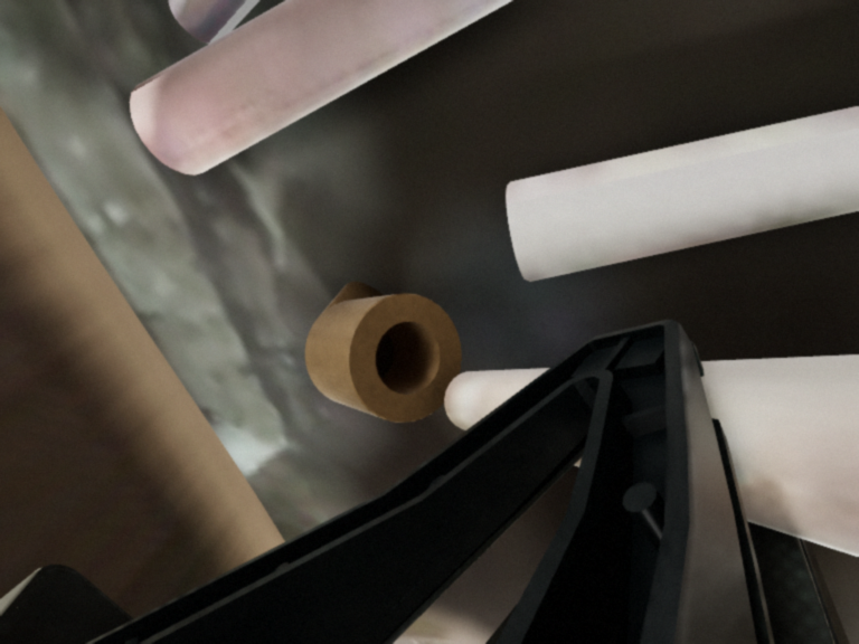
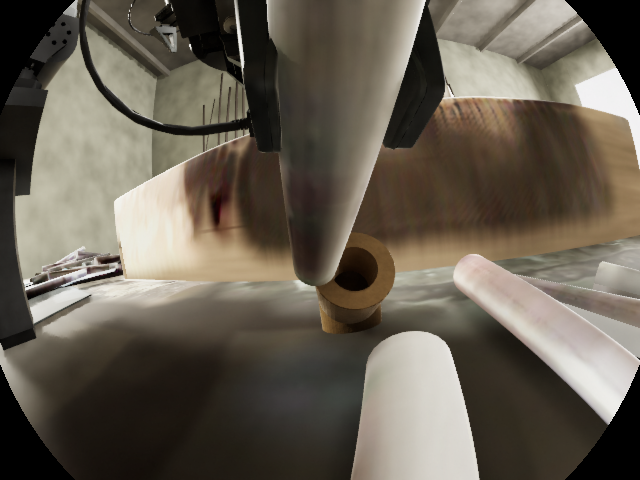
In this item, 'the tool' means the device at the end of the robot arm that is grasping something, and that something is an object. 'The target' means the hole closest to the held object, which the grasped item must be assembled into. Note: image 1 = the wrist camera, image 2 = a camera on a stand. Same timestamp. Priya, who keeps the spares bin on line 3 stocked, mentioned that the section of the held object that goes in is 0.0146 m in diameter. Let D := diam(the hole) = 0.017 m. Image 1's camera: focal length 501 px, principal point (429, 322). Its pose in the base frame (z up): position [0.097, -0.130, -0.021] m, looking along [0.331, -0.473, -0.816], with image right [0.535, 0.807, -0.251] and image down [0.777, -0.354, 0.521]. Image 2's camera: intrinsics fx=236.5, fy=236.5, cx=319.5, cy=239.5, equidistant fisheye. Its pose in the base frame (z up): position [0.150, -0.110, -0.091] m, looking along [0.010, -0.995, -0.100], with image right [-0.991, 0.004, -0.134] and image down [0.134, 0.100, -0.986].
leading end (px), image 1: (469, 400)
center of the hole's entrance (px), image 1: (408, 357)
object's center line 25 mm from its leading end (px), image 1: (535, 409)
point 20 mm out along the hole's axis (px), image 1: (456, 363)
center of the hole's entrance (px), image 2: (354, 268)
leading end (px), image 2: (314, 267)
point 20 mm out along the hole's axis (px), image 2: (360, 241)
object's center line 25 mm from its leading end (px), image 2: (320, 219)
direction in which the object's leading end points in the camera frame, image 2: [-0.07, 0.53, 0.84]
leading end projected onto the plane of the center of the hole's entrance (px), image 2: (316, 278)
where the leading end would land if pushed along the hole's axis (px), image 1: (445, 395)
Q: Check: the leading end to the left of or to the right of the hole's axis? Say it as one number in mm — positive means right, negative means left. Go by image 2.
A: -13.2
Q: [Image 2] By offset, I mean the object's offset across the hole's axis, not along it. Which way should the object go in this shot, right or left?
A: It should go right.
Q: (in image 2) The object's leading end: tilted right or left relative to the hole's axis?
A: left
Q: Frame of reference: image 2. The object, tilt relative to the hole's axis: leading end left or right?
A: left
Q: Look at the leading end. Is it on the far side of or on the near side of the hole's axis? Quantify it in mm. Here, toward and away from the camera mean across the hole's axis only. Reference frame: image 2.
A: 4.1 mm to the near side
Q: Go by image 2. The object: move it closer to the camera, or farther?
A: Farther
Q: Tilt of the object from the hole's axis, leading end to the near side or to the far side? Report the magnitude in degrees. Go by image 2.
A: 3.7° to the near side
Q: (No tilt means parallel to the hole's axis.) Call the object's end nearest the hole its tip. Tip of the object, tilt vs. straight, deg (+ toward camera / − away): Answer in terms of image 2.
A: 3.7°
